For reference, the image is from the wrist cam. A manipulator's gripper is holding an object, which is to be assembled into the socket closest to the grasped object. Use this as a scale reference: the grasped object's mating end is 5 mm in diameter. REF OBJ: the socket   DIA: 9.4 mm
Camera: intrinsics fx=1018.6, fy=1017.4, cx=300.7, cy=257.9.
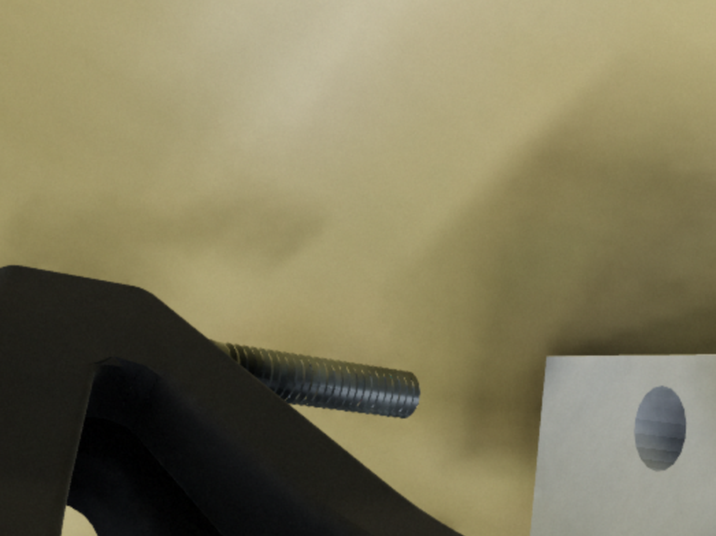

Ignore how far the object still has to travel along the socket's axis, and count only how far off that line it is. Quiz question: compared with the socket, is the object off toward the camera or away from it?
Away from it
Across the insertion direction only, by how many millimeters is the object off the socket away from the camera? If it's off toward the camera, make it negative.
+2.1 mm
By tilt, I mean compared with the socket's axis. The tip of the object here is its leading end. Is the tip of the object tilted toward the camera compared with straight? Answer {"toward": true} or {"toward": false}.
{"toward": false}
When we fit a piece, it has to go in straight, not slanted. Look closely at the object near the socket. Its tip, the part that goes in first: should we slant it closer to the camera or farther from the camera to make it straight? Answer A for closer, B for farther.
A
